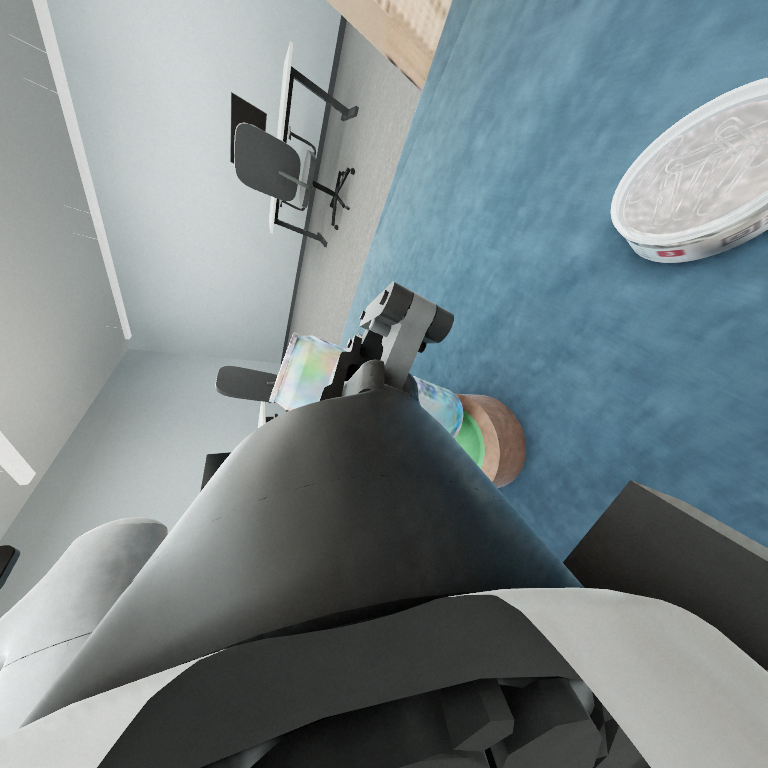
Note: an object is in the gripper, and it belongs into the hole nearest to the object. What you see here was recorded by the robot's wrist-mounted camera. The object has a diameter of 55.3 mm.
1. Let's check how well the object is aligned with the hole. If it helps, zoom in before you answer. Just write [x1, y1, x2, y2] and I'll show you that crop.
[190, 260, 490, 560]
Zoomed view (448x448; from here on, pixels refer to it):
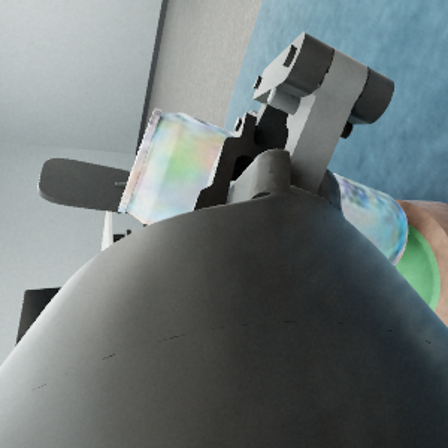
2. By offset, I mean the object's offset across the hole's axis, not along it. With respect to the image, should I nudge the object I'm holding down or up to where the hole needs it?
down
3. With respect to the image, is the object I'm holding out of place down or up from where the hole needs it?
up
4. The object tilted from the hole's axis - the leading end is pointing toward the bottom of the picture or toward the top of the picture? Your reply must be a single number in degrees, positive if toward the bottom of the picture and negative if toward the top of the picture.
16
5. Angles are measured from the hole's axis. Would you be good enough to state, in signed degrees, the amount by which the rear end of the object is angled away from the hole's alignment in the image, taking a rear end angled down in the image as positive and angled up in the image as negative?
-16°
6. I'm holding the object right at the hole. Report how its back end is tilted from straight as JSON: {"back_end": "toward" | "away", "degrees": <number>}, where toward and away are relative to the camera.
{"back_end": "away", "degrees": 3}
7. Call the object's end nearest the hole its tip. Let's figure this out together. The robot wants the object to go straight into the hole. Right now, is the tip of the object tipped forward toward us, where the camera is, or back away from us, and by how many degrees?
Forward toward us, 3 degrees.
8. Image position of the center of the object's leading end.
[377, 237]
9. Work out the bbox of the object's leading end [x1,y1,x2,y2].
[352, 199, 409, 278]
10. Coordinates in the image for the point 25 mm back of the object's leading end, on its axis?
[347, 227]
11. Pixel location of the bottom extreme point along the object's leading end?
[374, 278]
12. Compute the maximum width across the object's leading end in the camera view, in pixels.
80
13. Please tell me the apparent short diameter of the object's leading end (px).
54
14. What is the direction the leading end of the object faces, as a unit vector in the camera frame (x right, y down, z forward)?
[0.86, 0.31, 0.40]
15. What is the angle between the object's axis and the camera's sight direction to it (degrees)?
50
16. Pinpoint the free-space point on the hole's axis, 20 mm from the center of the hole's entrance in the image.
[368, 275]
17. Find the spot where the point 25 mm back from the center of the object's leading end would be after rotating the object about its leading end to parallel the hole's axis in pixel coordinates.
[348, 238]
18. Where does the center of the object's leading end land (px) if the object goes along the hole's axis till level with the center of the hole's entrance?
[386, 237]
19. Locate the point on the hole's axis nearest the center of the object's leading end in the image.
[381, 274]
